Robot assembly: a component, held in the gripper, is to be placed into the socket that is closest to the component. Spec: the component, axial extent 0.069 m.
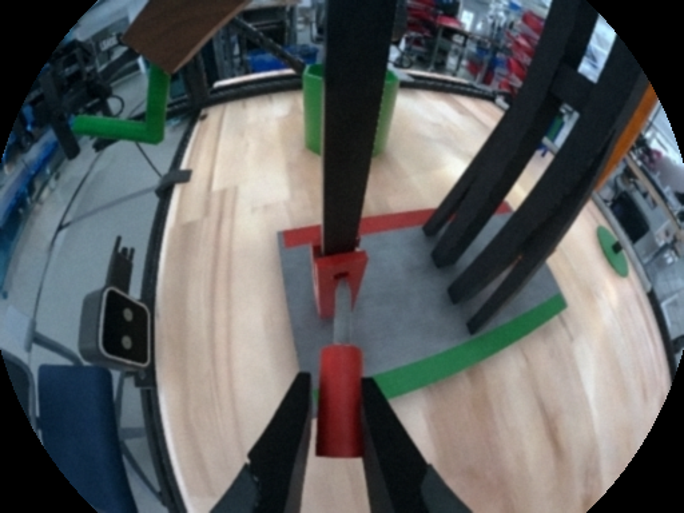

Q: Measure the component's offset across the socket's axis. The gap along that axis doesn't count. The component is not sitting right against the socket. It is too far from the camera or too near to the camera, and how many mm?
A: Too near to the camera, by 5.4 mm.
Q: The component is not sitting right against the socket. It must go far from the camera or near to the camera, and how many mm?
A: Far from the camera, by 5.4 mm.
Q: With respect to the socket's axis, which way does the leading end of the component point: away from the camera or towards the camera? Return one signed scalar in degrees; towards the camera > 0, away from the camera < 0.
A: -16.4
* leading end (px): x=343, y=279
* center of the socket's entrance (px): x=341, y=277
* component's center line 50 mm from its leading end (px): x=340, y=399
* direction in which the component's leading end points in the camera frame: [0.02, -0.70, 0.71]
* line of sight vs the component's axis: 50.2 deg
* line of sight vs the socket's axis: 64.7 deg
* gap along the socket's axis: 3.9 mm
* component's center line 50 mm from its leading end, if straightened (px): x=377, y=397
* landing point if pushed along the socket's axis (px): x=341, y=271
